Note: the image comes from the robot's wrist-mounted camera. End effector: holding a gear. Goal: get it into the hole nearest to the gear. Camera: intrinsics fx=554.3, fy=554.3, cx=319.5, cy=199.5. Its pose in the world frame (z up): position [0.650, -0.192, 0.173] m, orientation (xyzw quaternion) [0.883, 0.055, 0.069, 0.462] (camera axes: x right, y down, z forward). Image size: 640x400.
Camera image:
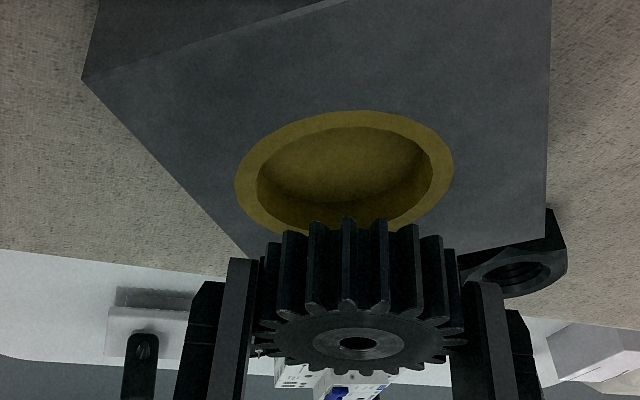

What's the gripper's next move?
Swing the gear's rear end 6° right, pivoting on its leading end. Shift the gear 1.1 mm left and 2.1 mm farther from the camera. Then slide it straight in.
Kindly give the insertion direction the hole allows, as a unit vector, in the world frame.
[0.00, 0.00, -1.00]
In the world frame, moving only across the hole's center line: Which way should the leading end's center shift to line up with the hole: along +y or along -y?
-y
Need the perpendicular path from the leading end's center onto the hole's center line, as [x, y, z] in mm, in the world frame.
[-0.5, -2.4, 0.0]
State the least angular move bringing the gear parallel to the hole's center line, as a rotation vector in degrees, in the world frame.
[-1, 6, 0]
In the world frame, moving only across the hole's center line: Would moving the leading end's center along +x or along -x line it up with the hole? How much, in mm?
0.5 mm -x
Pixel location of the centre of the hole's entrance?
(344, 186)
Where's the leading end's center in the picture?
(358, 268)
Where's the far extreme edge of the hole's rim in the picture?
(349, 231)
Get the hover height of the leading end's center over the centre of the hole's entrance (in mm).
27.6
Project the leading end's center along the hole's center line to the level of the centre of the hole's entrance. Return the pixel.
(347, 181)
